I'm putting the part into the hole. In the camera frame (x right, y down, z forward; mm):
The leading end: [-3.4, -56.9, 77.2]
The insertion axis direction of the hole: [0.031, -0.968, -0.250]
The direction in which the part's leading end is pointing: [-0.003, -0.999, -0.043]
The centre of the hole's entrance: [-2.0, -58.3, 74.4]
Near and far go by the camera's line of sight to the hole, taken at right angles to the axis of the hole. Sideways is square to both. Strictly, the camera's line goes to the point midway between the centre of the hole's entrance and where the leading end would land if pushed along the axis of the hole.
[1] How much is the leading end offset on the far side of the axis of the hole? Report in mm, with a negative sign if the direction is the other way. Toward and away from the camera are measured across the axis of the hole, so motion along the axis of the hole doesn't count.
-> +2
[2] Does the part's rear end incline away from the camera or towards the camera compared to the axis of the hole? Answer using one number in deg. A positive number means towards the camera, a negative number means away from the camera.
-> +12
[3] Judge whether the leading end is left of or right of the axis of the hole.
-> left
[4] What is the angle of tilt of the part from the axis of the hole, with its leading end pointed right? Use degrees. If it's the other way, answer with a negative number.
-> -1
